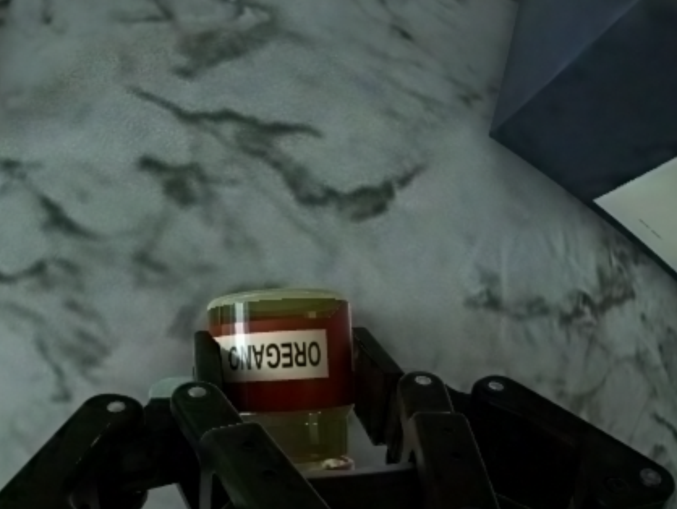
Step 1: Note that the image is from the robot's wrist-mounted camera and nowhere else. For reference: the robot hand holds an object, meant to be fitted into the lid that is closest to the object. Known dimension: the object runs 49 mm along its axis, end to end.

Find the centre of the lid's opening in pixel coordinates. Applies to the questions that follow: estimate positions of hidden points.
(283, 462)

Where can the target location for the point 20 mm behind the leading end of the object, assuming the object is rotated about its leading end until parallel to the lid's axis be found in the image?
(282, 389)

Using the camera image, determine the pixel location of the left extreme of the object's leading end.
(219, 456)

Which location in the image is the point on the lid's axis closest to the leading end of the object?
(283, 453)

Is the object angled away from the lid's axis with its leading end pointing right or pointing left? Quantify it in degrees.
1 degree right

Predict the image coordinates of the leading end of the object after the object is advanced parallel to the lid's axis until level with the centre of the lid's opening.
(284, 463)

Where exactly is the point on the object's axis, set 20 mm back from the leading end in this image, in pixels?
(281, 389)

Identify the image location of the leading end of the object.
(283, 453)

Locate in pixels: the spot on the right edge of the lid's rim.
(348, 459)

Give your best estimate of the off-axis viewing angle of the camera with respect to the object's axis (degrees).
81

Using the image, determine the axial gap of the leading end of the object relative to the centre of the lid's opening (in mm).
3.1

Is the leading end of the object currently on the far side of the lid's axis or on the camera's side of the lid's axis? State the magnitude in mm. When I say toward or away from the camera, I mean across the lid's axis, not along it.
Unclear from this view: probably between 14.0 mm to the camera's side and 1.0 mm to the far side. A closer look or another angle would help.

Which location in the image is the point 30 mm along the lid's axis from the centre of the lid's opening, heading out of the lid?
(281, 367)

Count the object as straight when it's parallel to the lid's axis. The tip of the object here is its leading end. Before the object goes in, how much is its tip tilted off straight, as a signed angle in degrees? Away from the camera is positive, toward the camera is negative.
+2°

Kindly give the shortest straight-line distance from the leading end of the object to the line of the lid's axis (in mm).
2.1
